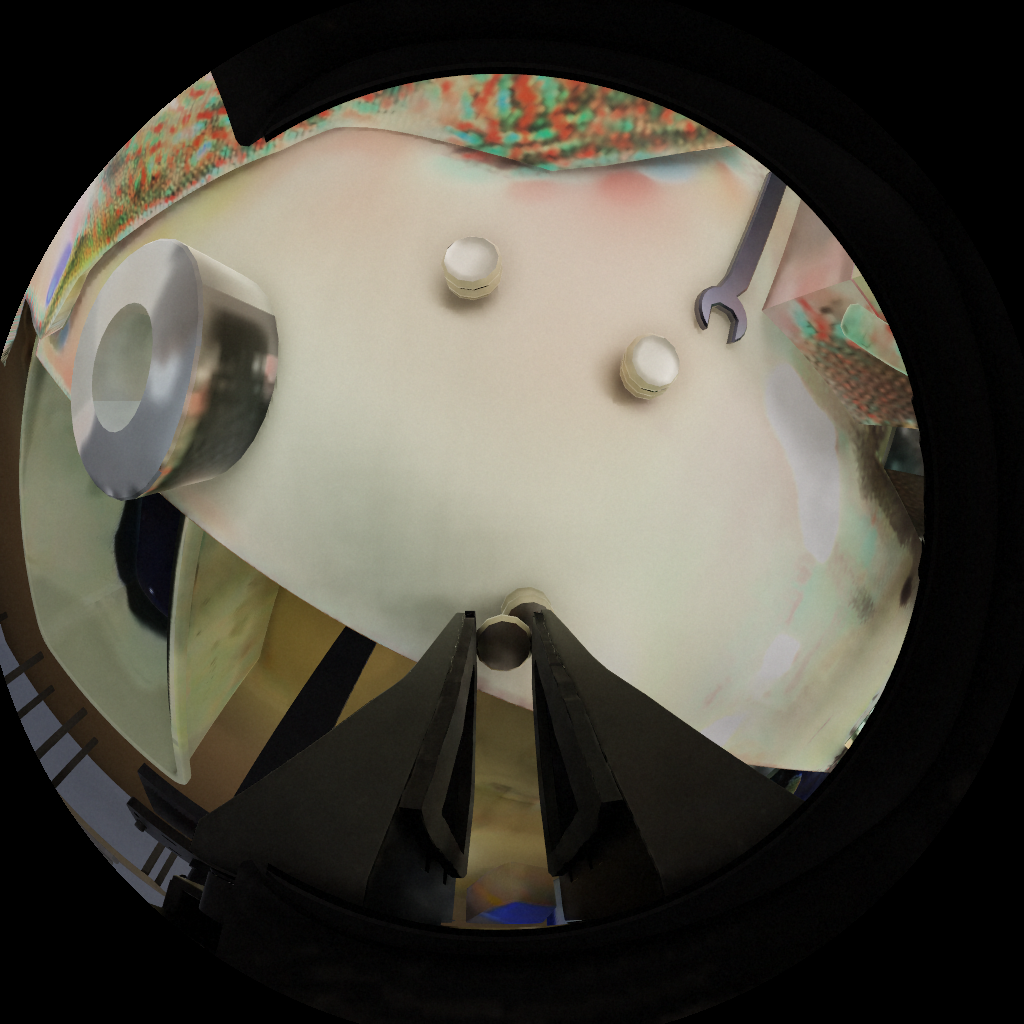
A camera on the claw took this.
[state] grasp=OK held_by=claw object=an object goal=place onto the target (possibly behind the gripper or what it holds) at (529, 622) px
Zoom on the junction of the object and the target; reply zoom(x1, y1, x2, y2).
zoom(400, 550, 560, 710)
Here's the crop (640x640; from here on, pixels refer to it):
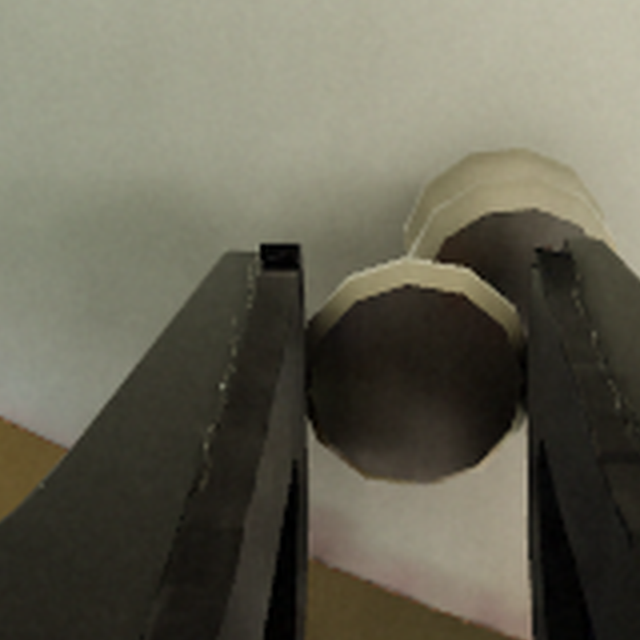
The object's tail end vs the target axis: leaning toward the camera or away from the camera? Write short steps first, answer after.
If it were straight, the object would be seen about 33° from end-on
It's seen about 17° from end-on
Its tail end leans 33 - 17 = 16° toward the camera, so its leading end points away from the camera
=> Toward
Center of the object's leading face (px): (415, 366)
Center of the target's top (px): (517, 291)
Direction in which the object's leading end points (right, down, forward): [-0.04, 0.05, 1.00]
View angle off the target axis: 30 degrees
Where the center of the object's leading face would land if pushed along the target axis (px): (412, 300)
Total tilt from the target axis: 15 degrees
